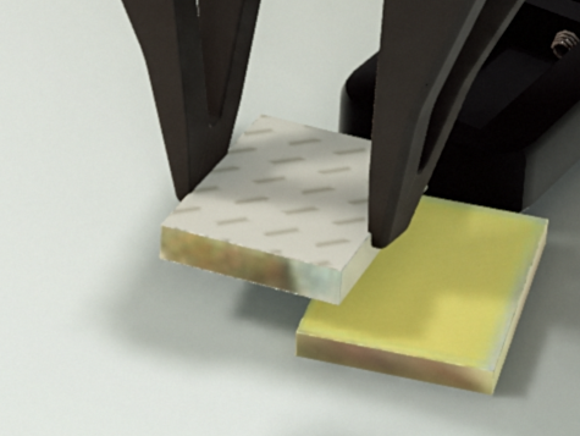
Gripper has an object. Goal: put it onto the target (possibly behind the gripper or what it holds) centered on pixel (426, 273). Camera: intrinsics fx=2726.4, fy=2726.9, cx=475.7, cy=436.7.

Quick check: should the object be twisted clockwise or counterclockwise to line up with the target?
counterclockwise
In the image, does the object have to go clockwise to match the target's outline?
No.
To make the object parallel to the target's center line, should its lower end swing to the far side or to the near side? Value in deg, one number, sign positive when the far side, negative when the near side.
5.9
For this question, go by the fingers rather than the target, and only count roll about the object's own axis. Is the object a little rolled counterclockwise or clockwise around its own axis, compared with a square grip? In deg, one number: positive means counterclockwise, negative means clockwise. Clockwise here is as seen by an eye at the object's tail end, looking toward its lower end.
0.5
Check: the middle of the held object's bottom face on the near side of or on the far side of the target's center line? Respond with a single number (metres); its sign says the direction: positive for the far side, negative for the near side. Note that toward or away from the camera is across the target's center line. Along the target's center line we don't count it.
0.009
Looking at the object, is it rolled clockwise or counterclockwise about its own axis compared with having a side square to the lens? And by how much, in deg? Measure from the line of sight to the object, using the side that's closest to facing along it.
clockwise, 19.3°
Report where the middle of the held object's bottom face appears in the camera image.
(297, 222)
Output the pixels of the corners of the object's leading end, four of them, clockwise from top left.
(259, 146), (427, 188), (339, 306), (159, 259)
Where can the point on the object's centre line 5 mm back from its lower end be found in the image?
(298, 200)
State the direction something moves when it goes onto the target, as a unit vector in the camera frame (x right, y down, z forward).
[-0.07, 0.76, 0.64]
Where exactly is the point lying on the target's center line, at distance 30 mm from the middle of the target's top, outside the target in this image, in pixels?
(436, 143)
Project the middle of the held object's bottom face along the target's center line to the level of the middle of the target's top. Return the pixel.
(296, 238)
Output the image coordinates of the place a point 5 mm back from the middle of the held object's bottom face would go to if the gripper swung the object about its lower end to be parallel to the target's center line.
(298, 201)
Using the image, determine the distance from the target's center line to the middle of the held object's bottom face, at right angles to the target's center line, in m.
0.027 m
